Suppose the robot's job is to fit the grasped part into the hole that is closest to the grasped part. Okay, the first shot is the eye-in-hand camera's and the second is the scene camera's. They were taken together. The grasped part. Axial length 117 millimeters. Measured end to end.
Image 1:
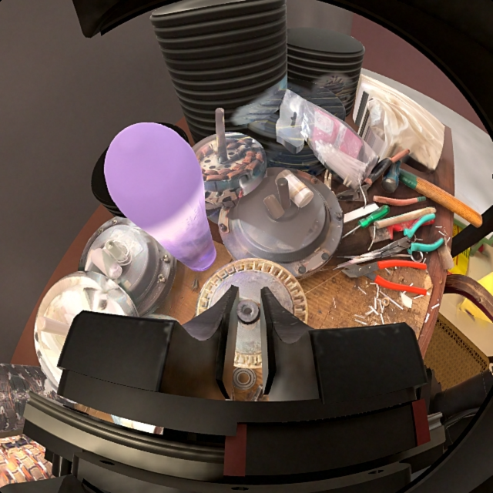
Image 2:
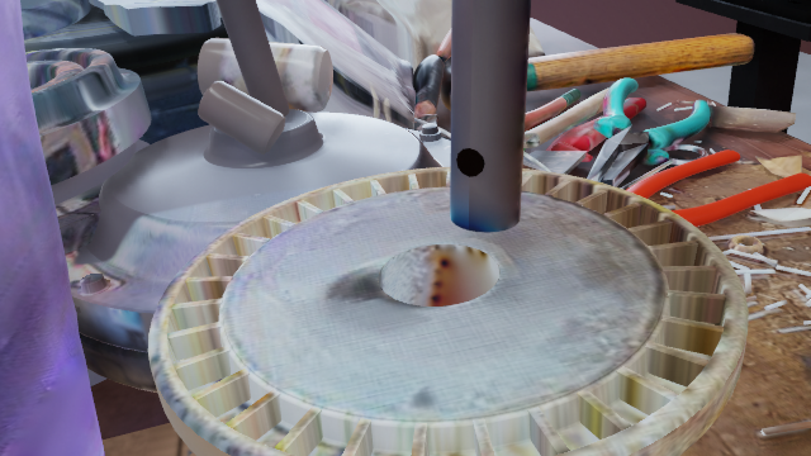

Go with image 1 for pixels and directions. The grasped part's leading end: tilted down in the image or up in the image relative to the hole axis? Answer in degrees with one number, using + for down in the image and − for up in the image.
-0.8
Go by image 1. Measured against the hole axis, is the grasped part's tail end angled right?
yes
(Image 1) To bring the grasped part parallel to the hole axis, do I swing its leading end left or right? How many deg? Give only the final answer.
4.6° right
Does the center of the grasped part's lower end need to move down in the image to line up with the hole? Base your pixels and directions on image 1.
no
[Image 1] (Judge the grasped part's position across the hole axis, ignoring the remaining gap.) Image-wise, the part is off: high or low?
Low
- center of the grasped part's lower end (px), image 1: [249, 323]
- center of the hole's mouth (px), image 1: [250, 311]
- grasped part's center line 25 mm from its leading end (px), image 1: [248, 321]
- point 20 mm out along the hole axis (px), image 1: [249, 309]
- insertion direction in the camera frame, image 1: [0.10, 0.39, 0.92]
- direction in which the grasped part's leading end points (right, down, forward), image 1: [0.02, 0.38, 0.93]
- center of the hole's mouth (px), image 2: [438, 273]
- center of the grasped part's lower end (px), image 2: [484, 218]
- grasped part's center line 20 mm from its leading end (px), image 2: [487, 121]
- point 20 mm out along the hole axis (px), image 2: [432, 192]
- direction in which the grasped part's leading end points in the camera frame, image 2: [0.02, 0.91, 0.41]
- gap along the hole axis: 18 mm
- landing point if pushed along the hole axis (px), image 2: [488, 295]
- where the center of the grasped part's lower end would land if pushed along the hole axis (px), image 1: [250, 324]
